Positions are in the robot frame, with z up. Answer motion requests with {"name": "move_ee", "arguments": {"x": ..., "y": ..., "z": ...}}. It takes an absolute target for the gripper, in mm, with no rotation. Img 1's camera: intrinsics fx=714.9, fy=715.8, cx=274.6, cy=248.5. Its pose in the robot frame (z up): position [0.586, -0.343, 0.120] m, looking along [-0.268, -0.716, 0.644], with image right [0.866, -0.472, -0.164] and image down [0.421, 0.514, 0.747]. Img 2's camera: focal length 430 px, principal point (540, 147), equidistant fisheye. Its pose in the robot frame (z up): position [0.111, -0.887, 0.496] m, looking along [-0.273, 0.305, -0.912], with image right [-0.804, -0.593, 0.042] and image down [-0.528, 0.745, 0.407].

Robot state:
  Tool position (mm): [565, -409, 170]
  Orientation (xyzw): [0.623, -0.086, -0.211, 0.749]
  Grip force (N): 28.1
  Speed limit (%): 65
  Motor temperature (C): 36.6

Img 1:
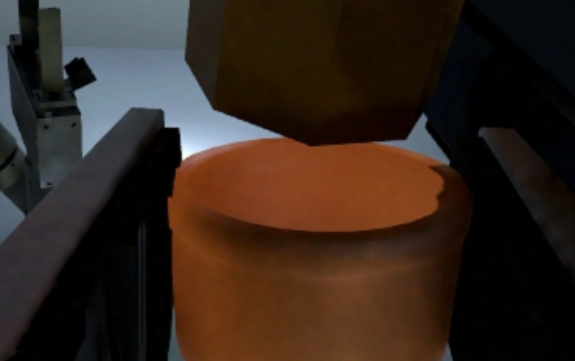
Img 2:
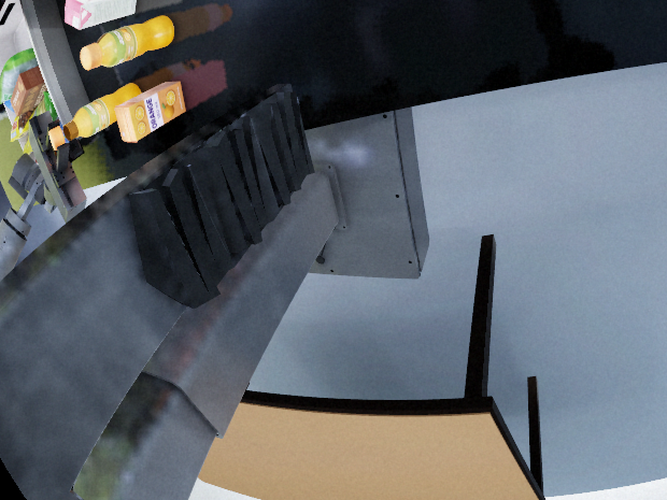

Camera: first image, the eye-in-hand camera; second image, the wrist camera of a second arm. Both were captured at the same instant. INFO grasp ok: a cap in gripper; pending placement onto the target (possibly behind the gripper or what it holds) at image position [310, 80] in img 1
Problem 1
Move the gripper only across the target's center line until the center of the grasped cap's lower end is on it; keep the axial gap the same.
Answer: {"name": "move_ee", "arguments": {"x": 560, "y": -415, "z": 170}}
